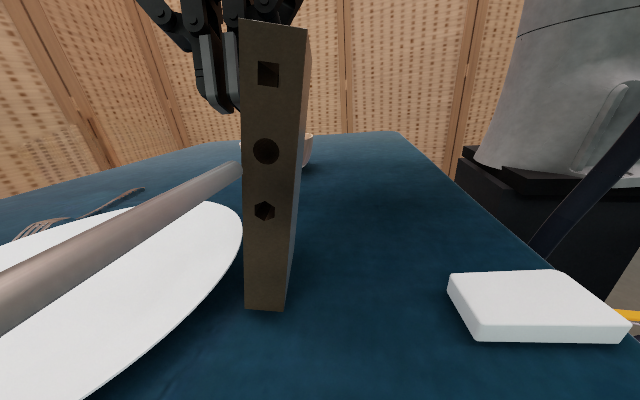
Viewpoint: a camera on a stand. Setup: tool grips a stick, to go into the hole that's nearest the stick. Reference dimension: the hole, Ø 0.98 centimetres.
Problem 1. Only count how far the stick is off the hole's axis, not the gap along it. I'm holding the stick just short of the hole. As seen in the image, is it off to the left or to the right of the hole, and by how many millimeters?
To the left, 7 mm
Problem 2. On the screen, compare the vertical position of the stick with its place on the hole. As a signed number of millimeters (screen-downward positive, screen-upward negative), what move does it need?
-3 mm
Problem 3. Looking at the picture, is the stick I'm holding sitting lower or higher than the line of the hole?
lower
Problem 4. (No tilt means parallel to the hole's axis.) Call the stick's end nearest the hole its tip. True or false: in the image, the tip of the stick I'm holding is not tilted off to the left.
True
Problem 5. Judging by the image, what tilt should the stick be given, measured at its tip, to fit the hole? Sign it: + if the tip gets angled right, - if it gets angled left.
-7°
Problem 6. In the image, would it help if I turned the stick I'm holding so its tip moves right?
No
